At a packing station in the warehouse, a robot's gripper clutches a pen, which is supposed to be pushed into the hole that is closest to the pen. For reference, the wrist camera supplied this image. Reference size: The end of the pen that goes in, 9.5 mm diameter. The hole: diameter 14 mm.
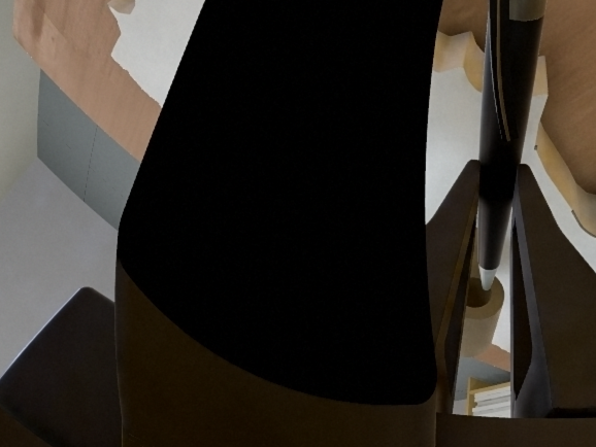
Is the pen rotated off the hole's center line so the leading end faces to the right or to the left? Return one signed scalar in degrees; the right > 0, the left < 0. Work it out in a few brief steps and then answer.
Leading end at (486, 288)
50 mm back along its center line: (494, 208)
If it were straight, that would be at (504, 207)
The difference has a component of 9.6 px to the left
At about 3.22 px/mm, that's 9.6 / 3.22 = 3.0 mm
Its tail end leans asin(3.0 / 50) = 3° that way, so its leading end points to the right
Final answer: 3
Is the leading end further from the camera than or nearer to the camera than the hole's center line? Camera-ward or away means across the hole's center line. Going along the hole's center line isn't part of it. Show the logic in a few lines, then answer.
Leading end at (486, 288), hole at (473, 292)
Gap along the axis ≈ 0.4 mm
Pushed straight in, it lands at (486, 288)
Its miss has a component of 5.8 px further from the camera
Scale that way ≈ 2.13 px/mm
Offset = 5.8 / 2.13 = 2.7 mm
Final answer: further
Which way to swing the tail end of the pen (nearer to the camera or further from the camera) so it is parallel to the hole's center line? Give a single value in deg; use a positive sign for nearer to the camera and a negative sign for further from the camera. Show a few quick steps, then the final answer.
Leading end at (486, 288)
50 mm back along its center line: (494, 208)
If it were straight, that would be at (504, 207)
The difference has a component of 2.7 px nearer to the camera
At about 2.38 px/mm, that's 2.7 / 2.38 = 1.1 mm
Its tail end leans asin(1.1 / 50) = 1° that way, so its leading end points further from the camera
Final answer: -1
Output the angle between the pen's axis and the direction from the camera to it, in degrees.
30
